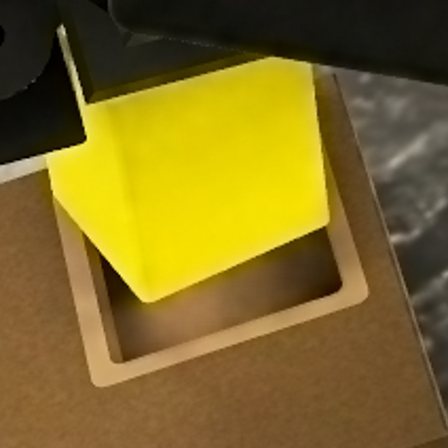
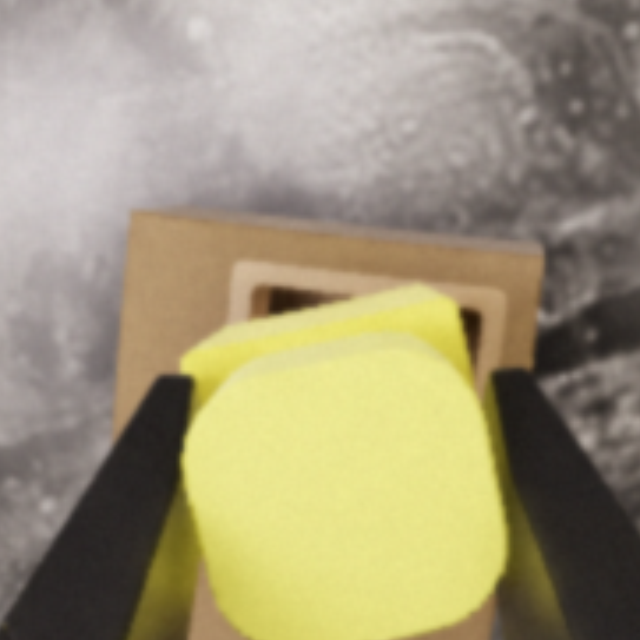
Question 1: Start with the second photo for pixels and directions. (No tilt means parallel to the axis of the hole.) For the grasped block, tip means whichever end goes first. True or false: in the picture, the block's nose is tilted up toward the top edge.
False
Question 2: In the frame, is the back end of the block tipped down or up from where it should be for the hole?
up
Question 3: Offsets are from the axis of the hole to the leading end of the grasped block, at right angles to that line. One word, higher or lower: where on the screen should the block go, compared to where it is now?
lower
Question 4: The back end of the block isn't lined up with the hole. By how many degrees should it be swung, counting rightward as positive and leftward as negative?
-10.2°
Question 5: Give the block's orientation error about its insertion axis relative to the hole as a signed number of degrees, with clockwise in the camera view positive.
-18.6°
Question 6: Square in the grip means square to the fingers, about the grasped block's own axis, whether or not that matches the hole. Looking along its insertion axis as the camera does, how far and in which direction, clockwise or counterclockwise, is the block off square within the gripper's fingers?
It's 11.5° counterclockwise off square in the fingers.
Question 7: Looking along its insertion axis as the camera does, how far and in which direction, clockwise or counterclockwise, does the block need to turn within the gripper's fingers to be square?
It needs to turn 11.5° clockwise in the fingers.
